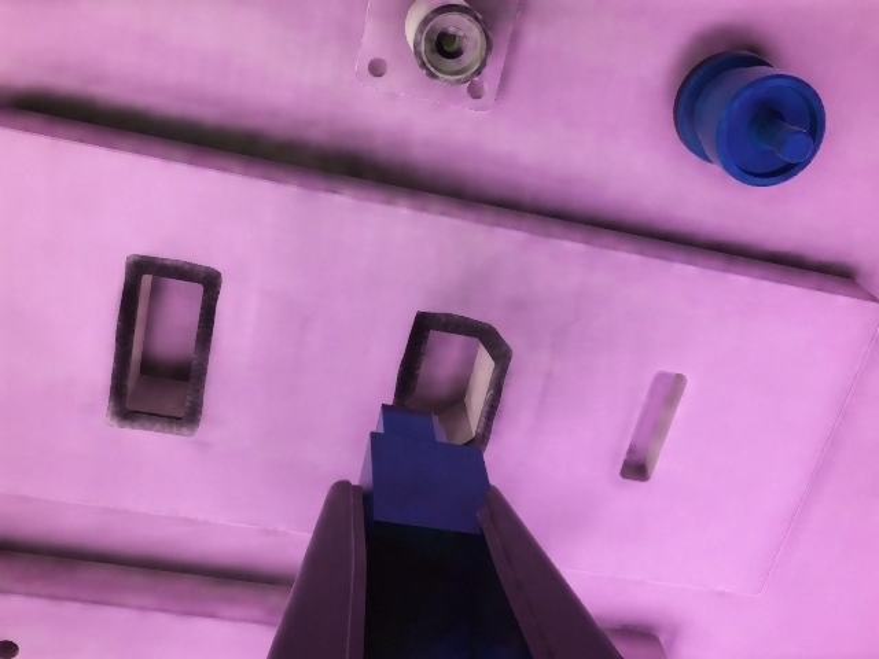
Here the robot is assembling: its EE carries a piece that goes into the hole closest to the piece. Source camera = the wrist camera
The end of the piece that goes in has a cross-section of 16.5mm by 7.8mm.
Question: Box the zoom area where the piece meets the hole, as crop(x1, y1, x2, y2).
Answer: crop(130, 179, 610, 659)
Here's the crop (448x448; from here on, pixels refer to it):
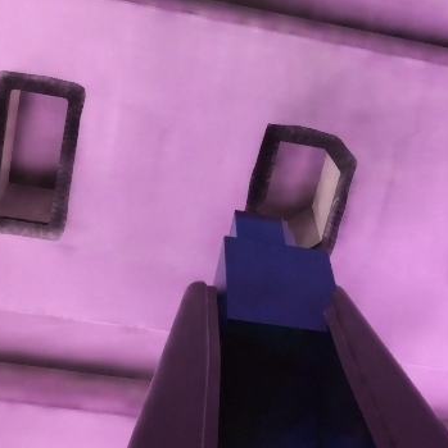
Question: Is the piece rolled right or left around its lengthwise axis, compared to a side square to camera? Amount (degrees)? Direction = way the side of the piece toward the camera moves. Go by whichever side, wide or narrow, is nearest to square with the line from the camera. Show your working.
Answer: Across its leading end, its midline runs from (221, 266) to (282, 275)
Square to the camera, that would run from (221, 274) to (283, 268)
So it's rolled about 16° right
So: 16 deg right
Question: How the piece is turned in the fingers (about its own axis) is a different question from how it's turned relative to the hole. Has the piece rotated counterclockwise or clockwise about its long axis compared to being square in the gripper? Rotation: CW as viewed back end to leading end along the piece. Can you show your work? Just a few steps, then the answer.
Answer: Across its leading end, its midline runs from (221, 266) to (282, 275)
Square in the fingers, that would run from (221, 271) to (283, 271)
So it's rolled about 9° clockwise
So: Clockwise
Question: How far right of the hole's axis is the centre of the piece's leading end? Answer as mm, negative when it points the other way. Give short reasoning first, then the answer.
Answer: Leading end at (252, 271), hole at (298, 204)
Gap along the axis ≈ 15.6 mm
Pushed straight in, it lands at (245, 212)
Its miss has a component of 53.4 px left
Scale that way ≈ 7.08 px/mm
Offset = 53.4 / 7.08 = 7.5 mm
So: -7.5
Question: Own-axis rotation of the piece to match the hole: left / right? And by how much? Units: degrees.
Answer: 1 deg right
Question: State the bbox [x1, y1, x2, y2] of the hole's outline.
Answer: [254, 142, 340, 258]
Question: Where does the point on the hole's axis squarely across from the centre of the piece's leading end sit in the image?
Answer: (311, 262)
